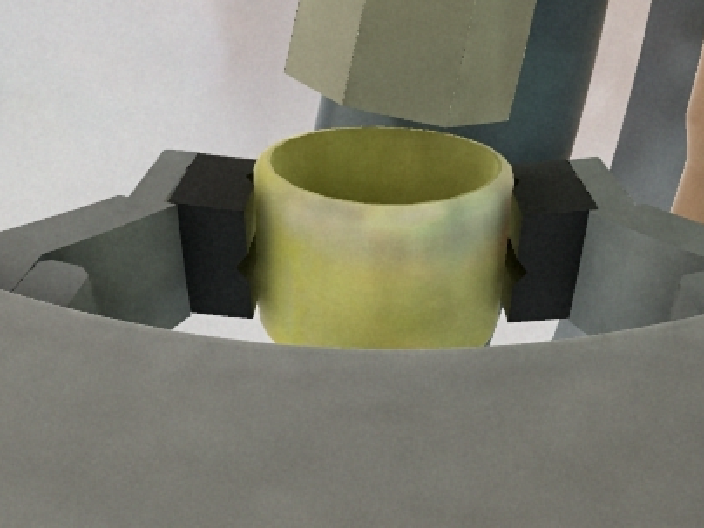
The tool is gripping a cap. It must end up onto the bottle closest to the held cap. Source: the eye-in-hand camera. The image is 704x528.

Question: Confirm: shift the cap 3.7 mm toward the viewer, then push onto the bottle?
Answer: Not yet. Swing the cap's tail end 10° to the left, pivoting on its leading end. Then make that move, and push it straight on.

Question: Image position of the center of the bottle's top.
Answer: (397, 88)

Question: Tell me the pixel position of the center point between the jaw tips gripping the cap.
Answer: (381, 201)

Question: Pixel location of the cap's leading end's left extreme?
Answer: (258, 149)

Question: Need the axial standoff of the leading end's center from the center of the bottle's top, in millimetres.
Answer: 10.9 mm

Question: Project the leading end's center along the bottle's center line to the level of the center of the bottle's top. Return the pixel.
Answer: (402, 83)
